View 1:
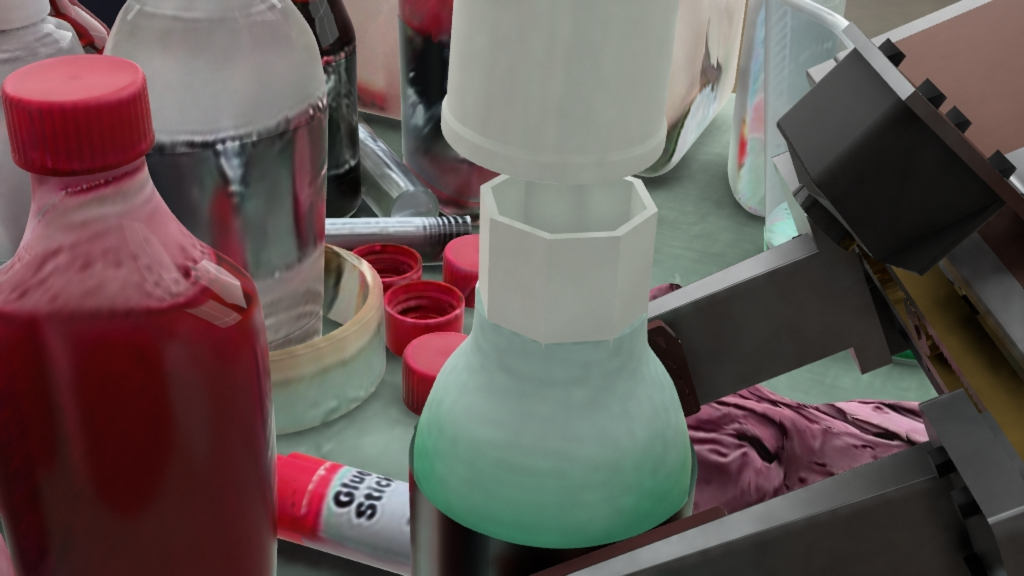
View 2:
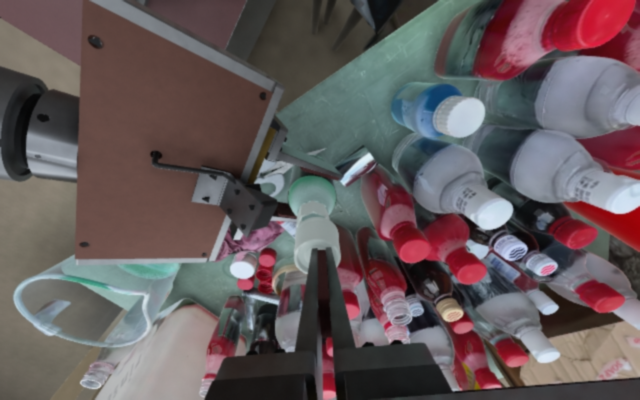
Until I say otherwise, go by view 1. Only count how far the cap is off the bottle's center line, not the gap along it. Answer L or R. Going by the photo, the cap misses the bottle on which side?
L

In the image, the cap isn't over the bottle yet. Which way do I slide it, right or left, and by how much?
Right, 2.8 mm

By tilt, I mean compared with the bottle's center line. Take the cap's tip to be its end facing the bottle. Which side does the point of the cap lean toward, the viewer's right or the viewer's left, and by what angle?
The viewer's left, 2.5°

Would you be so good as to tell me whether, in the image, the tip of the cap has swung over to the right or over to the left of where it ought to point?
It has swung 2.5° over to the left.

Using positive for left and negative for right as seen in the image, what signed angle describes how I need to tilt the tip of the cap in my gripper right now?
-2.5°
